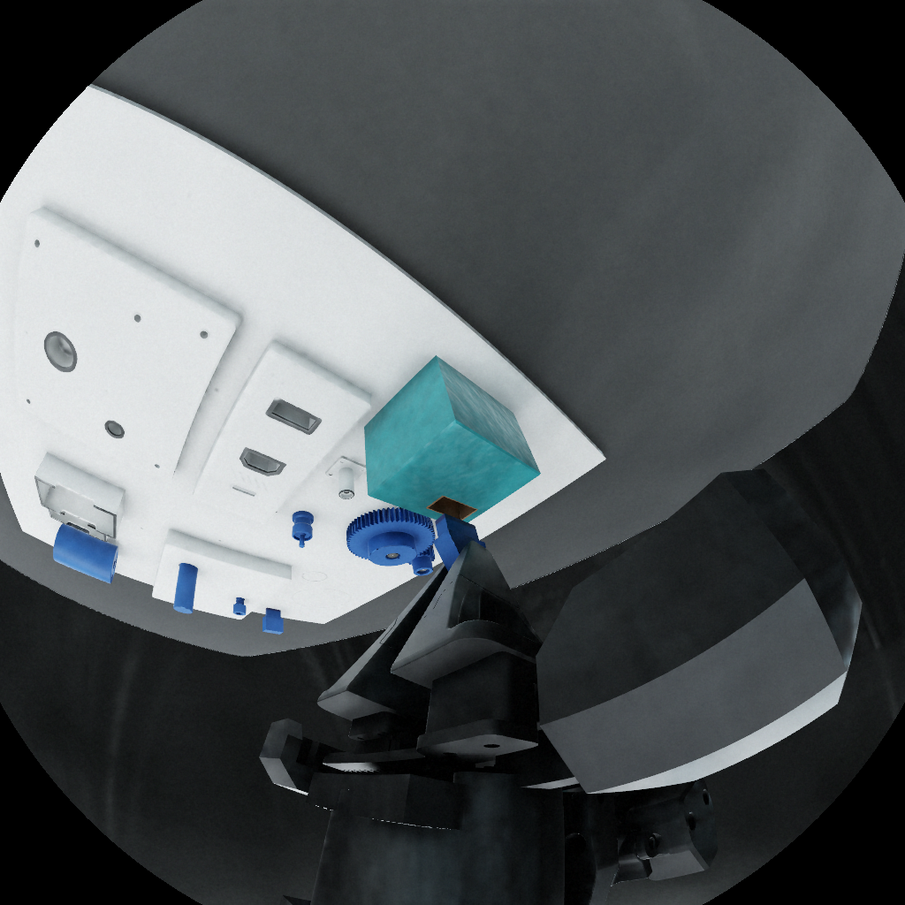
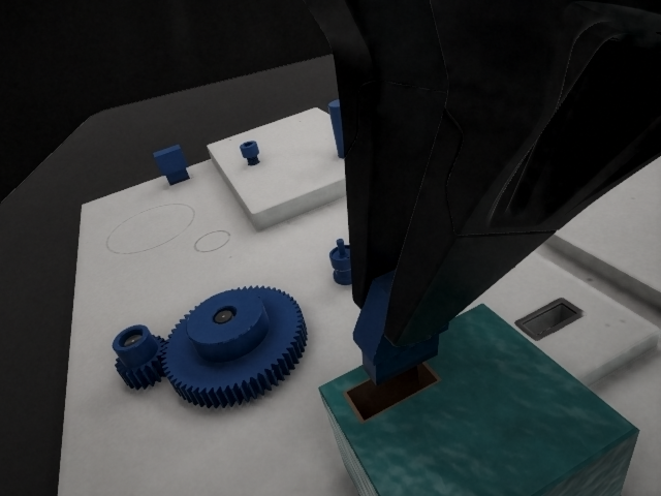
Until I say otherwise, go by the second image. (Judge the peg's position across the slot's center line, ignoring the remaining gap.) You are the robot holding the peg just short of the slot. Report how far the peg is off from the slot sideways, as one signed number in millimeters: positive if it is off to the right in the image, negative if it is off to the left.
+3.5 mm

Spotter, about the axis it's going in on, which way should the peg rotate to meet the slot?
Clockwise

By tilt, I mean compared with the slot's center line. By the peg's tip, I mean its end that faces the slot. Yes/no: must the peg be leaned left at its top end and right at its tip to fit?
yes

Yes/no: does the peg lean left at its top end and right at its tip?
no

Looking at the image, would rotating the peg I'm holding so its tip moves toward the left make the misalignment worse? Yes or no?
Yes
